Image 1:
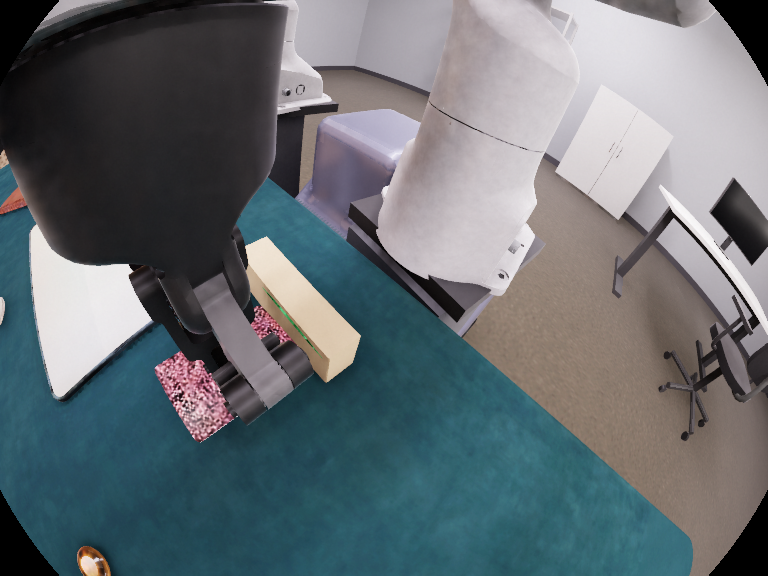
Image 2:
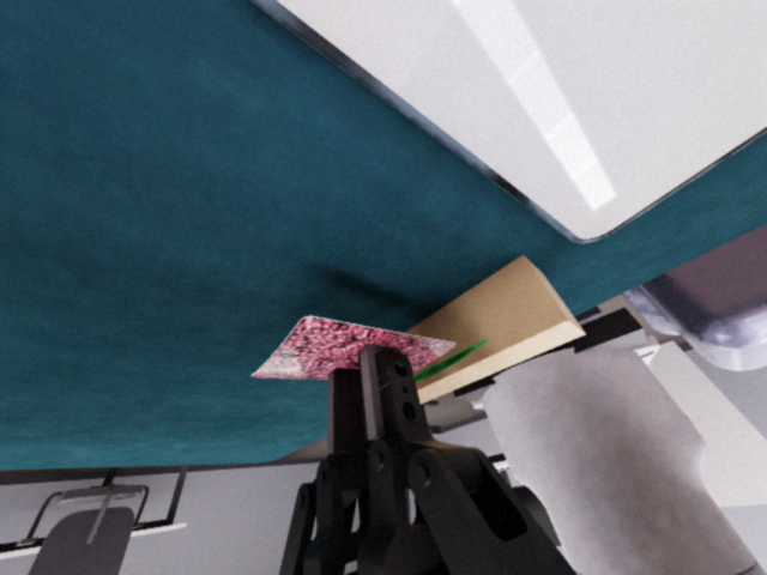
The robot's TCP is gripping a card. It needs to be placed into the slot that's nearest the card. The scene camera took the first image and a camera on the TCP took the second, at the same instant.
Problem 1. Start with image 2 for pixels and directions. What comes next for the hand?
Swing the card's rear end 6 degrees up in the image, pivoting on its leading end. Shift the card 5 mm towards the camera. Then guide it straight in.
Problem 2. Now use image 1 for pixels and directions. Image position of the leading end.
[284, 331]
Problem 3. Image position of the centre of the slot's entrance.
[289, 318]
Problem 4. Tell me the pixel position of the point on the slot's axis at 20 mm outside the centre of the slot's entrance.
[264, 334]
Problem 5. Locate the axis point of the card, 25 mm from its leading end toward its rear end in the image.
[253, 350]
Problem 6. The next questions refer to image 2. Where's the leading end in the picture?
[422, 365]
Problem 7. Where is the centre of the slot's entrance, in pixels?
[436, 368]
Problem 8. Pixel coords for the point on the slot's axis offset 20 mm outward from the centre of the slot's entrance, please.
[414, 363]
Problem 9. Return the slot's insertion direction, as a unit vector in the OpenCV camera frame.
[0.75, 0.33, 0.57]
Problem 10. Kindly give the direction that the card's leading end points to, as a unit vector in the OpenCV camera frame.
[0.76, 0.24, 0.60]
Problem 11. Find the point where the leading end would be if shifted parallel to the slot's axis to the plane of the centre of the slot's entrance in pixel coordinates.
[430, 367]
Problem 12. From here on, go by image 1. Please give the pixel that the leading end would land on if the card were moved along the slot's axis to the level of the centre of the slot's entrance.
[293, 325]
